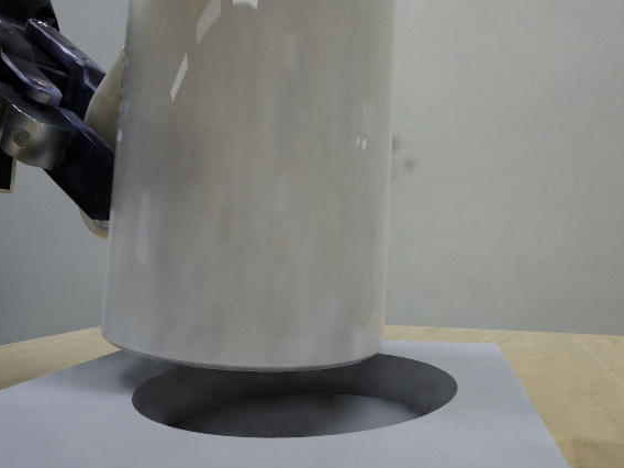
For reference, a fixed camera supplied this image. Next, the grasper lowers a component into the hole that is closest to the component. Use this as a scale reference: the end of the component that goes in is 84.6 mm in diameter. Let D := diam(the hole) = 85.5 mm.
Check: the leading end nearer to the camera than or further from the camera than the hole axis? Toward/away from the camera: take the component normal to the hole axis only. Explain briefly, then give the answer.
Leading end at [250, 335], hole at [301, 380]
Gap along the axis ≈ 8.8 mm
Pushed straight in, it lands at [251, 362]
Its miss has a component of 20.9 px further from the camera
Scale that way ≈ 0.8 px/mm
Offset = 20.9 / 0.8 = 26.1 mm
=> further
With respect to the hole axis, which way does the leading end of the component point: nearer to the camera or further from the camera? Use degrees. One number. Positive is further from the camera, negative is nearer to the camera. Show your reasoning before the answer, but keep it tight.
If it were straight, the component would be seen about 80° from end-on
It's seen about 77° from end-on
Its tail end leans 80 - 77 = 3° nearer to the camera, so its leading end points further from the camera
=> 3
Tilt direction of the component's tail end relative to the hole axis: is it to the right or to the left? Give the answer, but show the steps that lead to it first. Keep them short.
Leading end at [250, 335]
50 mm back along its center line: [261, 174]
If it were straight, that would be at [245, 173]
The difference has a component of 15.4 px to the right
At about 3.39 px/mm, that's 15.4 / 3.39 = 4.5 mm
Its tail end leans asin(4.5 / 50) = 5° that way, so its leading end points to the left
=> right
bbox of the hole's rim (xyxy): [131, 349, 457, 437]
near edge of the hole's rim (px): [314, 437]
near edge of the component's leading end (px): [243, 373]
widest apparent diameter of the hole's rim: 326 px
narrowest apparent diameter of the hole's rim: 87 px
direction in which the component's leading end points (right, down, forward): [-0.10, 0.98, 0.16]
